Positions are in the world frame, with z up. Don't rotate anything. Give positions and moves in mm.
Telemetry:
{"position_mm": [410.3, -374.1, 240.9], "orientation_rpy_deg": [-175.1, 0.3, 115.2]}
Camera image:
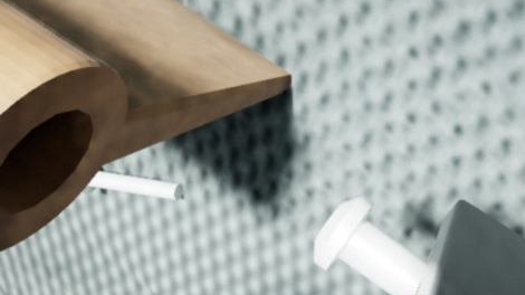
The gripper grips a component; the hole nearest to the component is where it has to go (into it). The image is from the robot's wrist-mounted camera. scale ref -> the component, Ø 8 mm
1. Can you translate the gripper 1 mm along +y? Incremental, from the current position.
[0.0, 1.0, 0.0]
